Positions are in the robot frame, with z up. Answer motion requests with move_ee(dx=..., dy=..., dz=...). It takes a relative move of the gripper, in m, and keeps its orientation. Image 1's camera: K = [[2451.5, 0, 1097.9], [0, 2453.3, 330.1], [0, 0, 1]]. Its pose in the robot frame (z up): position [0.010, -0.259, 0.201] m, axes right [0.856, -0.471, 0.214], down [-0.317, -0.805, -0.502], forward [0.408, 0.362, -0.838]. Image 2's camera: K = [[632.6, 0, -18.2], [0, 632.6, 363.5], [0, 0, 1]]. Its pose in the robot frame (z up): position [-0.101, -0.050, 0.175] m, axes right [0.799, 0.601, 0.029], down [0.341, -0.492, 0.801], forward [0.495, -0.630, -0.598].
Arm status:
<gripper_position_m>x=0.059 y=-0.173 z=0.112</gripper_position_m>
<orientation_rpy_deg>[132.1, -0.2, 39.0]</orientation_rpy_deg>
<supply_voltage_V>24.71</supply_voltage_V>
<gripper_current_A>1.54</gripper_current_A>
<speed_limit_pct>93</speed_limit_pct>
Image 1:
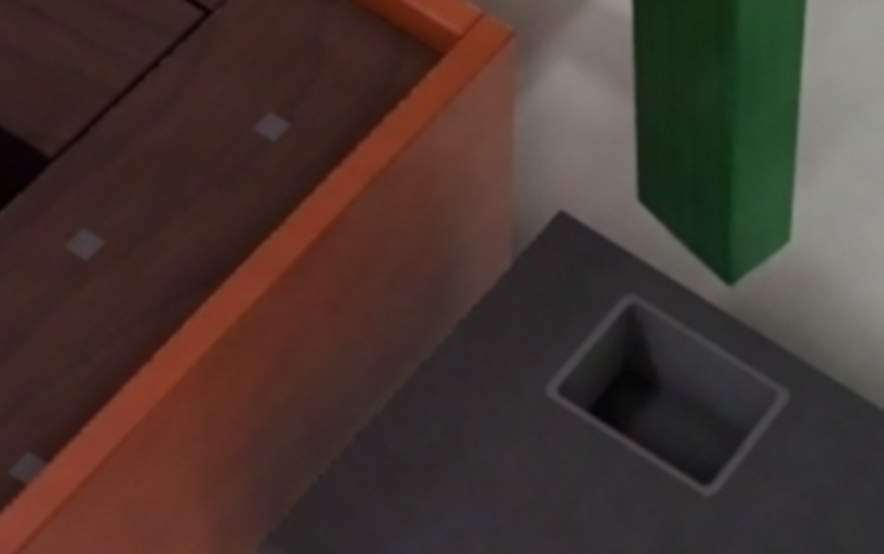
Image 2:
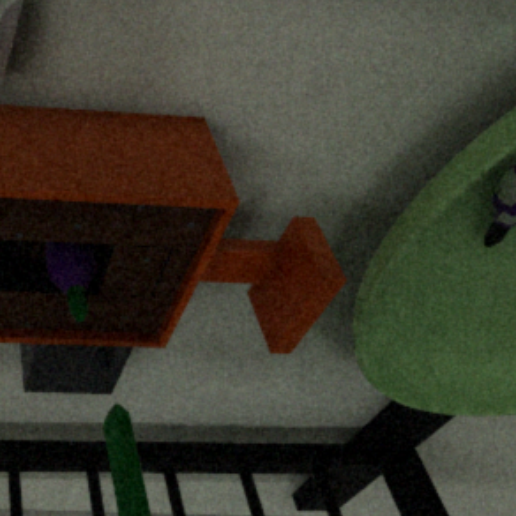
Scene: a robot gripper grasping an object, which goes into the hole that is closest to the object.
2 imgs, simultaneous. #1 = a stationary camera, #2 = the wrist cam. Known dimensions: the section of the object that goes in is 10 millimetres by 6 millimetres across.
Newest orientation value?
[132.1, -0.2, 39.0]

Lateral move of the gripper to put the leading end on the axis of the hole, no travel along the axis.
move_ee(dx=-0.001, dy=0.002, dz=0.000)
